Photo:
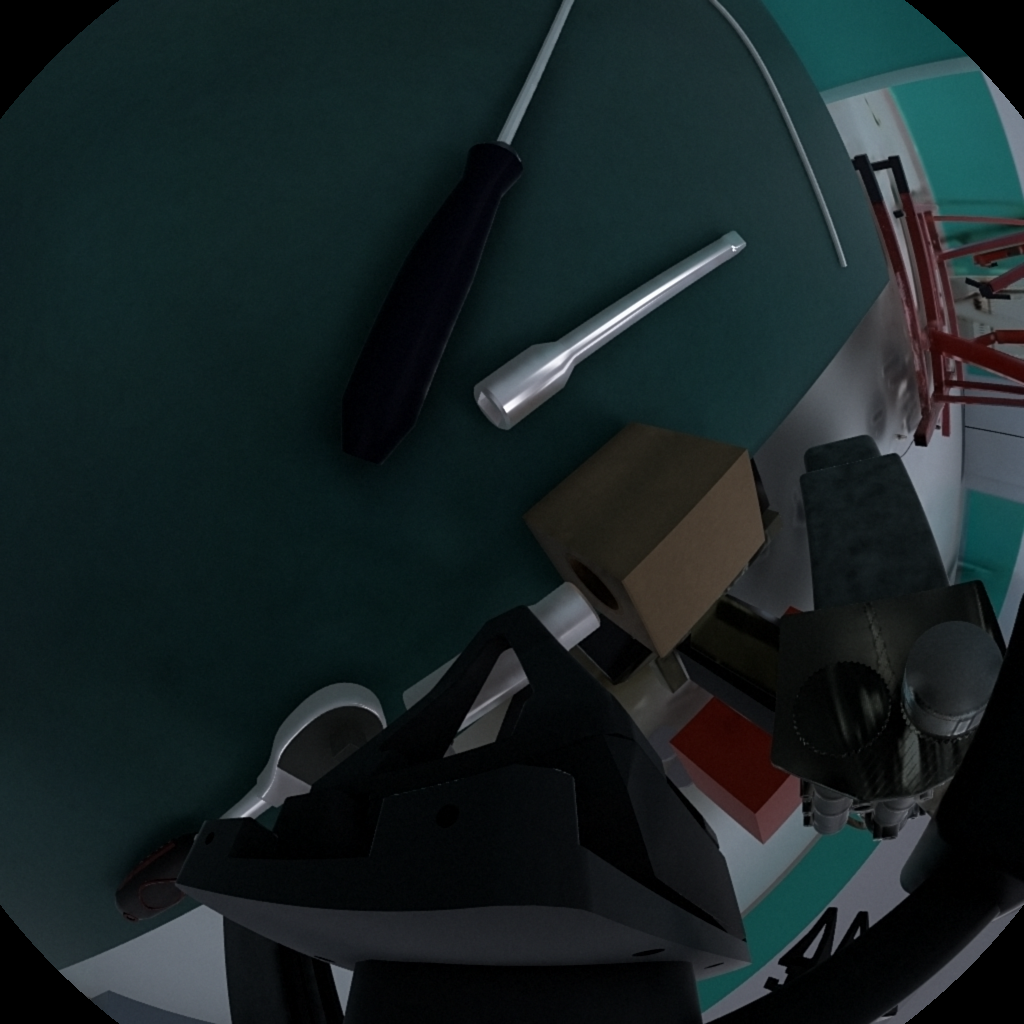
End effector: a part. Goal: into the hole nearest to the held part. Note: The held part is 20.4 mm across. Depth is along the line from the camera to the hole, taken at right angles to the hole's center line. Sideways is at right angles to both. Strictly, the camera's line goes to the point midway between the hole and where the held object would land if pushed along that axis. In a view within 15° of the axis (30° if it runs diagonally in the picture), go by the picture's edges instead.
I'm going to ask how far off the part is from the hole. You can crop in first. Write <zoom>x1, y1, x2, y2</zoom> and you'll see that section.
<zoom>420, 500, 650, 730</zoom>
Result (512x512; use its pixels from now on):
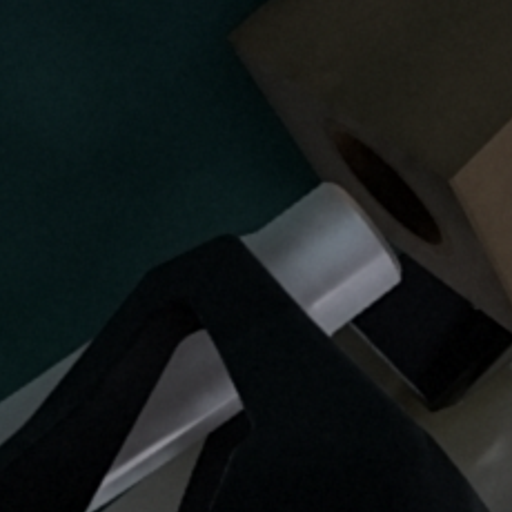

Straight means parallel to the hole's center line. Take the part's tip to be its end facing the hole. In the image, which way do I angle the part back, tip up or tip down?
Tip up

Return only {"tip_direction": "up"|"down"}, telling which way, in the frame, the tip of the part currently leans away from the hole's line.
{"tip_direction": "down"}

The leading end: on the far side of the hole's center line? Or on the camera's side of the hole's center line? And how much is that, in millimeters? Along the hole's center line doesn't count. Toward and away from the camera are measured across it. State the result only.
7 mm to the far side

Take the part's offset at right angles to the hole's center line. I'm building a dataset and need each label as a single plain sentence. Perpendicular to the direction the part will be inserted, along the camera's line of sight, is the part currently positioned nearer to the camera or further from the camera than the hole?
It is positioned further from the camera.

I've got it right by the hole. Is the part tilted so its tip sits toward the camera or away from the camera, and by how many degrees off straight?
Tip toward the camera, 2°

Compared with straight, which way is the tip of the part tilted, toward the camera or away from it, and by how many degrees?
Toward the camera, 2°

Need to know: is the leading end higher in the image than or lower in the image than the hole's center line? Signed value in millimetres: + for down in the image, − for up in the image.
2

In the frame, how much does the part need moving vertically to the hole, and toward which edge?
2 mm, toward the top edge

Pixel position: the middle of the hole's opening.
(386, 188)

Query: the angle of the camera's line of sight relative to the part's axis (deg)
82

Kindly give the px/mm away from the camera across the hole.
1.5

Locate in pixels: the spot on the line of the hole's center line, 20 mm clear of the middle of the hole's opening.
(279, 287)

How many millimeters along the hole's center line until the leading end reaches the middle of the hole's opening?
5 mm

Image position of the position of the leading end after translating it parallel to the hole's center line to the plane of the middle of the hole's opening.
(389, 206)

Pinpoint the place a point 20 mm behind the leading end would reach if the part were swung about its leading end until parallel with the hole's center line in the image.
(263, 322)
